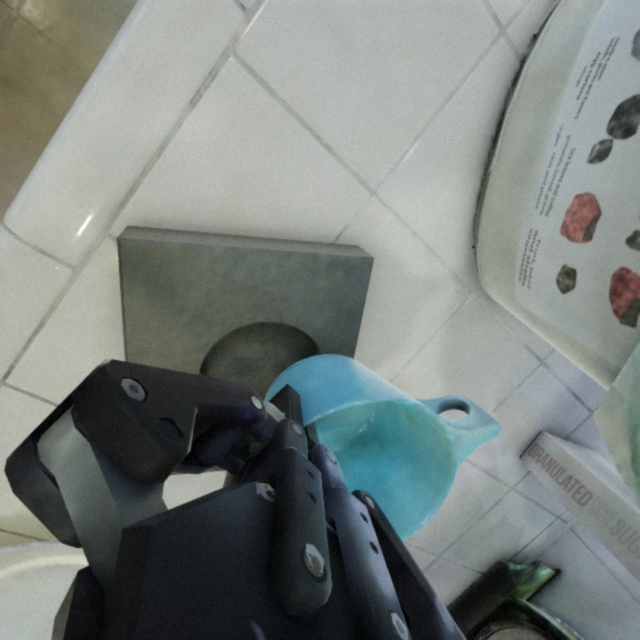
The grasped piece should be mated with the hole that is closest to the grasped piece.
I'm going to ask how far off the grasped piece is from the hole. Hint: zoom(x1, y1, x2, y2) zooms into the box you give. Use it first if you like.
zoom(120, 200, 500, 580)
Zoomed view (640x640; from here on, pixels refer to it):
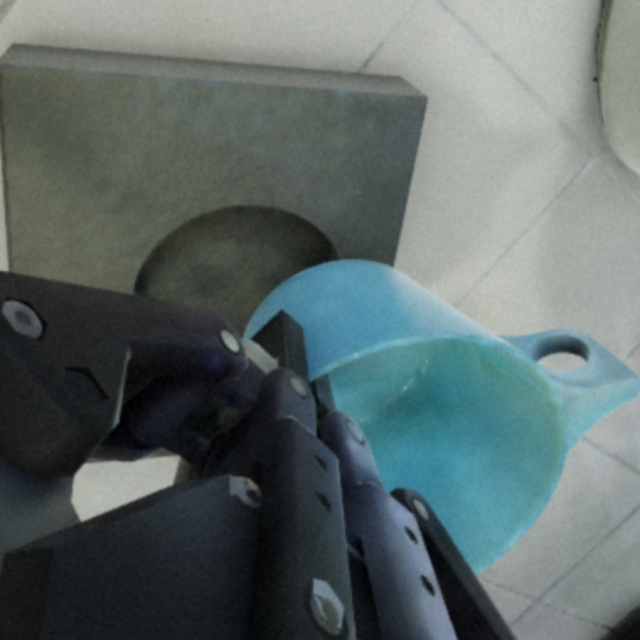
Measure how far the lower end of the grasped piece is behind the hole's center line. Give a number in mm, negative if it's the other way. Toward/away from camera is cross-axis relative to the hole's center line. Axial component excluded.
12.5
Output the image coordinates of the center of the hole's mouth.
(243, 301)
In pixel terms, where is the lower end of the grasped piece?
(336, 341)
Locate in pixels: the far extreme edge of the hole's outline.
(271, 379)
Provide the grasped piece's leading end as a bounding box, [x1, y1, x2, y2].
[240, 257, 425, 416]
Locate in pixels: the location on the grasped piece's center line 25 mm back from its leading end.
(357, 389)
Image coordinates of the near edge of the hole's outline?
(210, 211)
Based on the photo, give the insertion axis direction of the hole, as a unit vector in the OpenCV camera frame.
[-0.25, -0.42, 0.87]
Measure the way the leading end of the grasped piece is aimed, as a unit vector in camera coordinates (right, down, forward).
[-0.26, -0.42, 0.87]
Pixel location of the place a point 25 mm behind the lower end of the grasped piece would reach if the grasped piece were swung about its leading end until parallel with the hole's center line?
(356, 389)
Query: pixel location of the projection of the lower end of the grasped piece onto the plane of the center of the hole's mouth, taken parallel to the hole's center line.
(321, 304)
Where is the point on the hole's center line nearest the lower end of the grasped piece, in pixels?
(252, 340)
